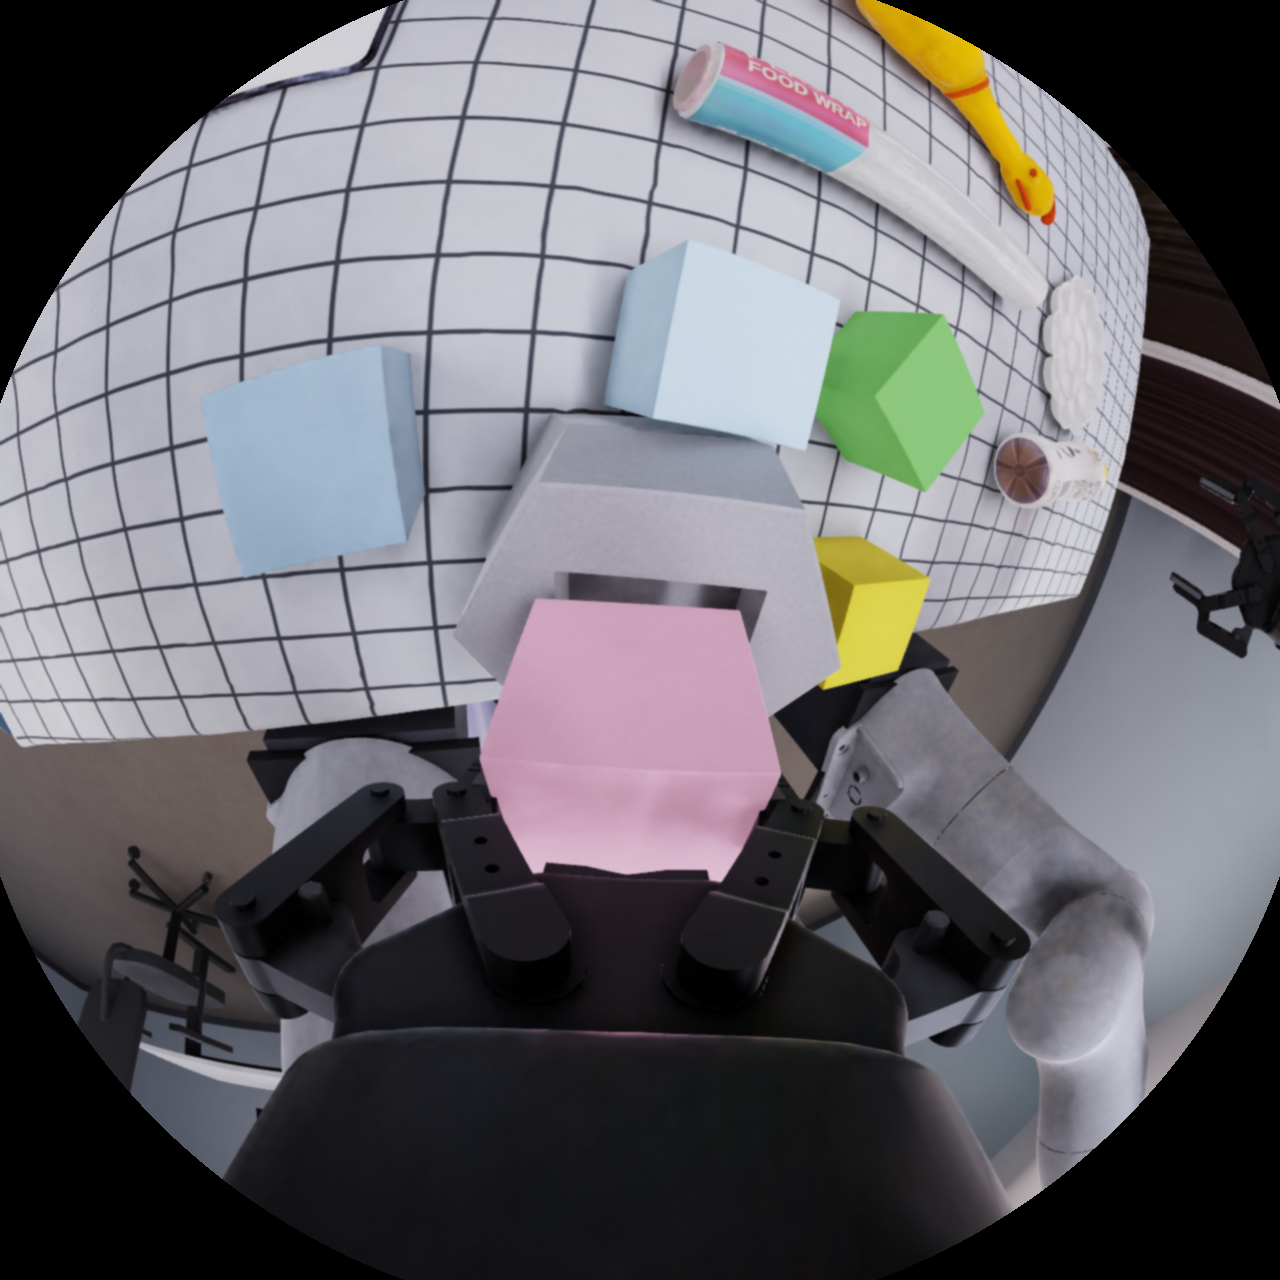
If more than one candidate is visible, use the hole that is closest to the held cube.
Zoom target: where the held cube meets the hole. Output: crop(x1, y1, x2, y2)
crop(420, 390, 970, 940)
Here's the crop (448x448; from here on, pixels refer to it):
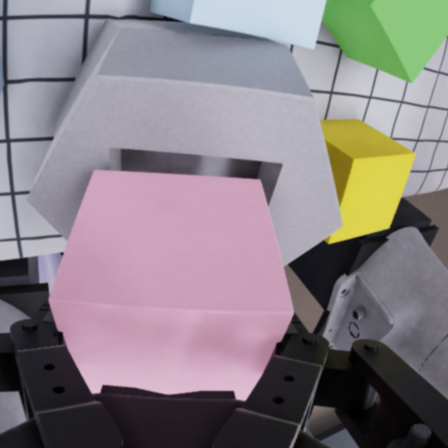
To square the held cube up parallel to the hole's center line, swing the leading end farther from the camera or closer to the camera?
Closer
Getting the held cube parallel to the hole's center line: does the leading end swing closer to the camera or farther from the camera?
Closer
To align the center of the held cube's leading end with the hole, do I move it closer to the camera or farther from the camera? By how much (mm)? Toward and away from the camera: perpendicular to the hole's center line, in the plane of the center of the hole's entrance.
5.0 mm closer
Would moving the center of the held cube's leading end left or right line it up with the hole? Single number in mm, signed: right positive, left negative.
6.7
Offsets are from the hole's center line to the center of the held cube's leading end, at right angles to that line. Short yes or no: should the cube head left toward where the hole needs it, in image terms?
No
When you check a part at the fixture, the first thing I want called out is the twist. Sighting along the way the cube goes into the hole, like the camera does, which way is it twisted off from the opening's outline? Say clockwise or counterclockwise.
counterclockwise
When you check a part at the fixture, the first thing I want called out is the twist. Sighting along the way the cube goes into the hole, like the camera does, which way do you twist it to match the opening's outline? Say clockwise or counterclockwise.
clockwise
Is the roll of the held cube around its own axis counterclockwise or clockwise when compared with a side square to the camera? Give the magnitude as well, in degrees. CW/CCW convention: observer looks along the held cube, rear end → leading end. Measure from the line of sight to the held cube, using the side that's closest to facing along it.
1° clockwise
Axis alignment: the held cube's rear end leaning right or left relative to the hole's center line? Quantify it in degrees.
1° right
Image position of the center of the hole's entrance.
(188, 215)
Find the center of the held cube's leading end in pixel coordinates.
(173, 237)
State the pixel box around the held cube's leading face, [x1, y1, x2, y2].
[93, 168, 261, 289]
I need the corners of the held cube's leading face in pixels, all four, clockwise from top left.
(93, 168), (261, 178), (235, 289), (104, 282)
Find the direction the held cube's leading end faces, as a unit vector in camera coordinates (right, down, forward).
[0.02, -0.60, 0.80]
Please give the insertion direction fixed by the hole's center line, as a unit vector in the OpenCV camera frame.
[0.04, -0.72, 0.70]
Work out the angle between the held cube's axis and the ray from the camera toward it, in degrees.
42
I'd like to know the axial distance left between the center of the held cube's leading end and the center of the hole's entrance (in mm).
10.0
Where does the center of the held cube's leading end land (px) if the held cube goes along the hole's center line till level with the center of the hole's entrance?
(174, 221)
